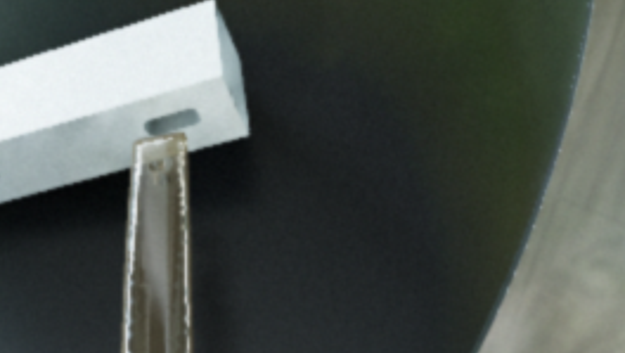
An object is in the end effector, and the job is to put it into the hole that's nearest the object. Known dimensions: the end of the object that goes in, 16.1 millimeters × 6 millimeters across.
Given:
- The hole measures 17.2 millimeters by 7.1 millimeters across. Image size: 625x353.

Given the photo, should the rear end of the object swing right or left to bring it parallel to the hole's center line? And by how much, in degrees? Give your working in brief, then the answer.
Leading end at (160, 139)
50 mm back along its center line: (159, 284)
If it were straight, that would be at (162, 297)
The difference has a component of 2.7 px left
At about 4.26 px/mm, that's 2.7 / 4.26 = 0.6 mm
Its rear end leans asin(0.6 / 50) = 1° that way, so its leading end points right
So: 1 degree right
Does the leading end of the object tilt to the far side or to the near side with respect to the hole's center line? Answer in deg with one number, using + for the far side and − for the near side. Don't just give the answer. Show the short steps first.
Leading end at (160, 139)
50 mm back along its center line: (159, 284)
If it were straight, that would be at (162, 297)
The difference has a component of 12.0 px to the near side
At about 2.19 px/mm, that's 12.0 / 2.19 = 5.5 mm
Its rear end leans asin(5.5 / 50) = 6° that way, so its leading end points to the far side
So: 6
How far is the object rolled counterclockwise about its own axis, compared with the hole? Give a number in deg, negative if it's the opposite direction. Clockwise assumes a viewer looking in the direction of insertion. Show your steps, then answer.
Across its leading end, its midline runs from (134, 144) to (186, 135)
Matched to the hole, that would run from (135, 147) to (185, 132)
So it's rolled about 8° clockwise
So: -8
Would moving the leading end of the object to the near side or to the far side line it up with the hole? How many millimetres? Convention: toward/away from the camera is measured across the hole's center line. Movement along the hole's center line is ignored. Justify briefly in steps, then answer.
Leading end at (160, 139), hole at (172, 122)
Gap along the axis ≈ 4.7 mm
Pushed straight in, it lands at (160, 127)
Its miss has a component of 5.0 px to the far side
Scale that way ≈ 2.33 px/mm
Offset = 5.0 / 2.33 = 2.1 mm
So: 2.1 mm to the near side
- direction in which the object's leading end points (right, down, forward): [-0.02, -0.62, 0.78]
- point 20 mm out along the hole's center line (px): (173, 176)
